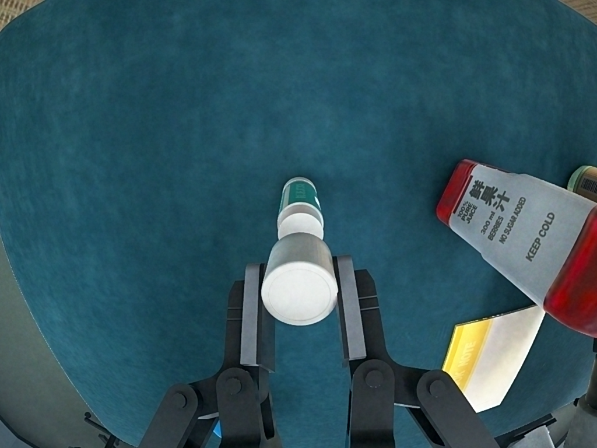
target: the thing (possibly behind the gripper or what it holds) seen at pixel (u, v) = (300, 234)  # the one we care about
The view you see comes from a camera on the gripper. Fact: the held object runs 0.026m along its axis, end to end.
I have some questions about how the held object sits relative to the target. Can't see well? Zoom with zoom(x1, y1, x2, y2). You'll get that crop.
zoom(250, 180, 400, 330)
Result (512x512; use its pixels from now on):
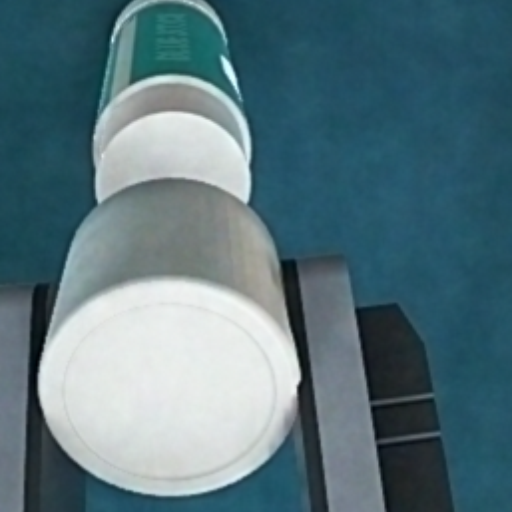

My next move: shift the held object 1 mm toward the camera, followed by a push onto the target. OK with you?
Yes. It's already straight, so go ahead.
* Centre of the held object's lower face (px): (172, 276)
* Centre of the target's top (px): (172, 186)
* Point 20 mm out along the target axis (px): (173, 247)
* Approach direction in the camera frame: [0.00, -0.34, 0.94]
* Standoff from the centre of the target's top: 25 mm
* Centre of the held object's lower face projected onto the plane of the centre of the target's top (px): (171, 196)
